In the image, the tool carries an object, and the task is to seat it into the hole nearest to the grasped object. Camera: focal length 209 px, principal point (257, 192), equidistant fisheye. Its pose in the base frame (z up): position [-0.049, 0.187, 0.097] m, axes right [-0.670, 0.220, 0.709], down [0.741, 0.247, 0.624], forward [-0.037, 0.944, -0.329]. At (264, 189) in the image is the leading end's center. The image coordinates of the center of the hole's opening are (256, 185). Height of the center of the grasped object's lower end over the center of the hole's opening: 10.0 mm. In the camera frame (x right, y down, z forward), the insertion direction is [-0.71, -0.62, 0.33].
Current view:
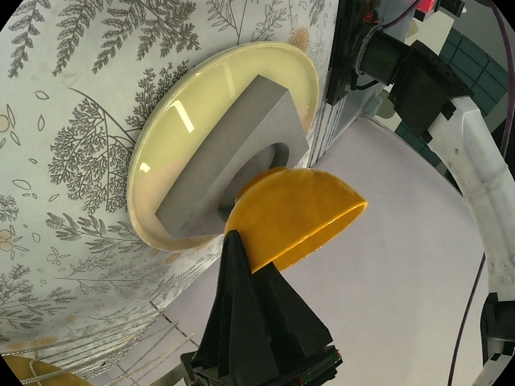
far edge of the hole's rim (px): (267, 194)
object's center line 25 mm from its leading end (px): (281, 214)
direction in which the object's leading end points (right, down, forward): [-0.48, -0.76, 0.44]
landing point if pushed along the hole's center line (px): (256, 182)
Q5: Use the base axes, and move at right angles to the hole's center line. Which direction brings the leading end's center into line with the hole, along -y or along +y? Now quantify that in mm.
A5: Can't tell exactly from this view: somewhere between 1.0 mm +y and 11.0 mm +y. I'd look again from closer, or from another side.
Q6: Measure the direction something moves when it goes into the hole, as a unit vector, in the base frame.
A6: [0.00, 0.00, -1.00]
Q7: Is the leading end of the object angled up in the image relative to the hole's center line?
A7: yes
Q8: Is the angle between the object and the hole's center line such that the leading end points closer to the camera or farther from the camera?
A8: farther
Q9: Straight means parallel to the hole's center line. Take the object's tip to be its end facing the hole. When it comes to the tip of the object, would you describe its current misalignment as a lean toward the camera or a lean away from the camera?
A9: Away
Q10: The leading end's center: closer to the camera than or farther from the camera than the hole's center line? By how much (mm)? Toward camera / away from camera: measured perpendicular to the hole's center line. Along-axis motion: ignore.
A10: Can't tell exactly from this view: somewhere between 7.0 mm closer and 4.0 mm farther. A closer look or another angle would help.
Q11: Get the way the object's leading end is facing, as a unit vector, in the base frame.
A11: [-0.26, 0.12, -0.96]
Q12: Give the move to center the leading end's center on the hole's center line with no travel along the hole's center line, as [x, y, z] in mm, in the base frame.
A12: [1.3, 4.9, 0.0]
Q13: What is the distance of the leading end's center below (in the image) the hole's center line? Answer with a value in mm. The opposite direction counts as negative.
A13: -1.7
